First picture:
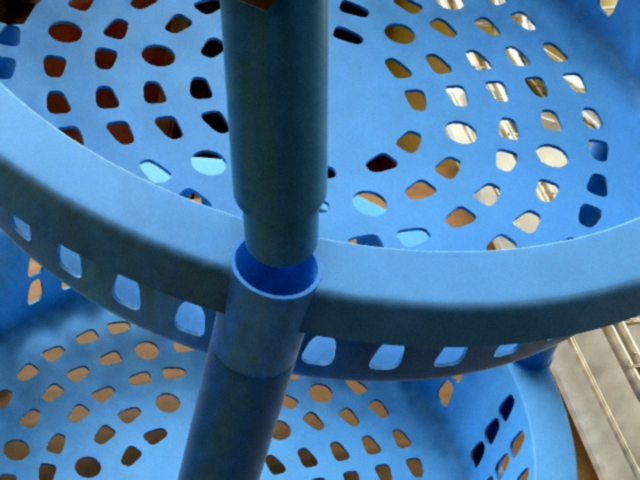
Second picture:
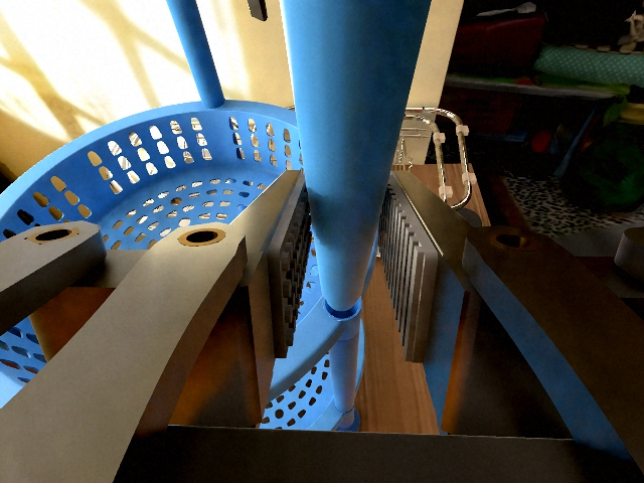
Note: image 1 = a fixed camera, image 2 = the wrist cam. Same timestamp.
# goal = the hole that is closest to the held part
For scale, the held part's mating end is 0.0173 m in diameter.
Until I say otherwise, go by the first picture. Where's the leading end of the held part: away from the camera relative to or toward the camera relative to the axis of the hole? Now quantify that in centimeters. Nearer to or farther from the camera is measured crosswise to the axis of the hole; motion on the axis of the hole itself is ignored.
away, 0.03 cm
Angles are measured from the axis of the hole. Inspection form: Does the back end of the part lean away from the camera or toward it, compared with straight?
The back end leans 8.1° toward the camera.
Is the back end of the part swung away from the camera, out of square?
No
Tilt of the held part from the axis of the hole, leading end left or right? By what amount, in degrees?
right, 10.4°
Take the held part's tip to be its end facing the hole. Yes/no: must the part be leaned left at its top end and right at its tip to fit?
no
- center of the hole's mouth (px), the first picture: x=276, y=264
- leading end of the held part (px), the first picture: x=281, y=239
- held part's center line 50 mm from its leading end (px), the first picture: x=277, y=90
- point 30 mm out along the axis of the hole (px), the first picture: x=301, y=173
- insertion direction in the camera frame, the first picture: [-0.20, 0.69, 0.70]
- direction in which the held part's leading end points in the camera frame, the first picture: [0.00, 0.62, 0.78]
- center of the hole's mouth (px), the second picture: x=342, y=302
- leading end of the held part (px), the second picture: x=341, y=296
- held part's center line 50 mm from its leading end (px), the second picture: x=342, y=265
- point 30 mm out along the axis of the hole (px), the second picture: x=341, y=275
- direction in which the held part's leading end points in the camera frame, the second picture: [0.04, 0.41, 0.91]
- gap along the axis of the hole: 0.79 cm
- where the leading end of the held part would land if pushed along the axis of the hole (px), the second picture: x=341, y=302
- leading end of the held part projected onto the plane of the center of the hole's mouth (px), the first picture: x=275, y=262
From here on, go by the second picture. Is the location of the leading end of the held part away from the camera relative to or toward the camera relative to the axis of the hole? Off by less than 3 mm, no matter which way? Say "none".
none
